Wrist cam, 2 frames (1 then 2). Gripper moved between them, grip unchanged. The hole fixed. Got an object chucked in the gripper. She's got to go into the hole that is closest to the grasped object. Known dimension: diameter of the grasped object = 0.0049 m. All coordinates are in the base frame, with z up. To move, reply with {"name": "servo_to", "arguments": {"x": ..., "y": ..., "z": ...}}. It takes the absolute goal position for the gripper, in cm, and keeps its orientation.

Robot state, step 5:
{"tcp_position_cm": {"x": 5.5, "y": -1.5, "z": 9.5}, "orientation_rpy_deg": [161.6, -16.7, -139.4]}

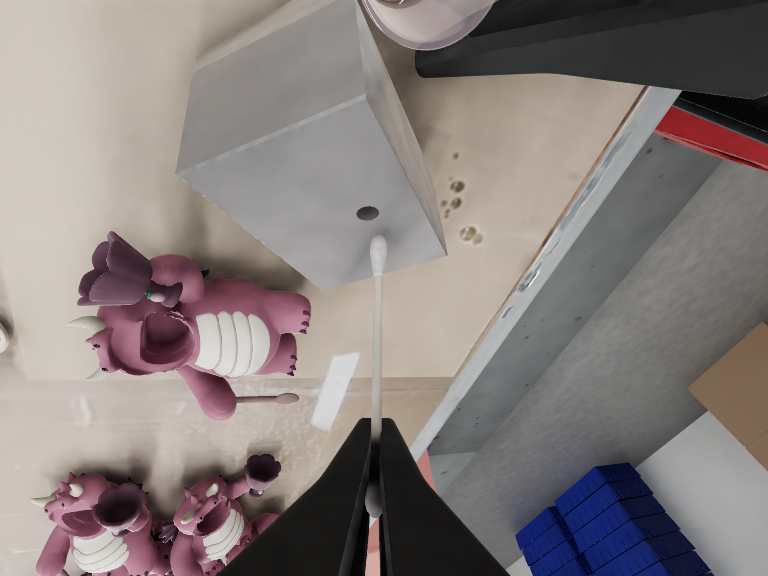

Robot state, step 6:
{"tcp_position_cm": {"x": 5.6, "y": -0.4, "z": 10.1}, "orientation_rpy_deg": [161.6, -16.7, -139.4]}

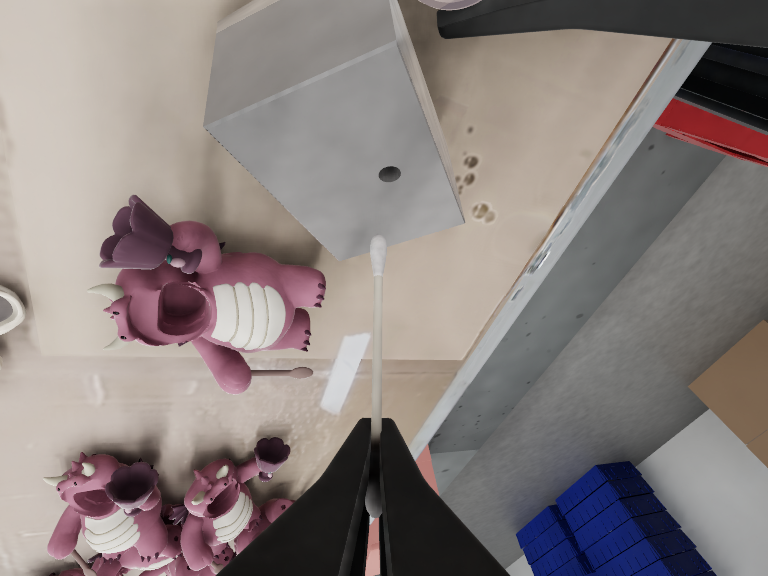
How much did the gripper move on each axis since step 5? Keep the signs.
{"x": 0.1, "y": 1.1, "z": 0.6}

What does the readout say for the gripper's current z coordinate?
10.1 cm

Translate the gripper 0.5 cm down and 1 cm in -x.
{"name": "servo_to", "arguments": {"x": 4.6, "y": -0.4, "z": 9.6}}

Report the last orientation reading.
[161.6, -16.7, -139.4]
